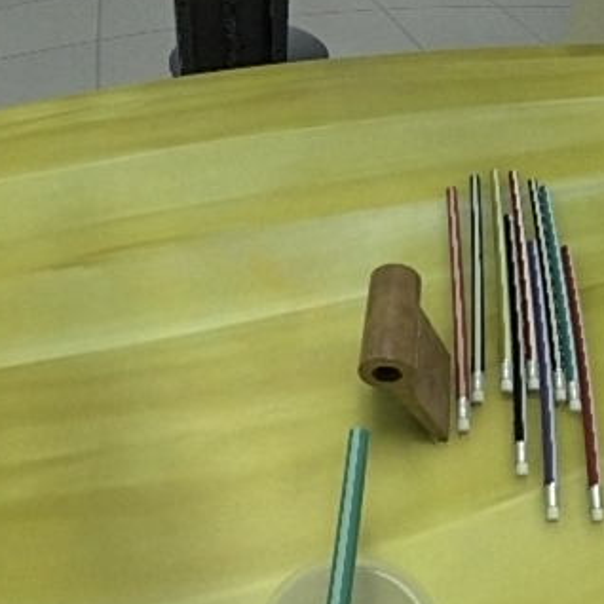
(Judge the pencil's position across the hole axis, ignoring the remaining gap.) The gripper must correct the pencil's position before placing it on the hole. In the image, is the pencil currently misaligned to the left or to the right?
To the left
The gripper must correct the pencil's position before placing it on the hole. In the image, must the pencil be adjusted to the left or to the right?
To the right
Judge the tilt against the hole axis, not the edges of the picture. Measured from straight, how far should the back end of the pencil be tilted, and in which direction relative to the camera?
3°, away from the camera
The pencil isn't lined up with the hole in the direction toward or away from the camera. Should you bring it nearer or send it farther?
Farther
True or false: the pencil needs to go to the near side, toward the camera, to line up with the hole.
False
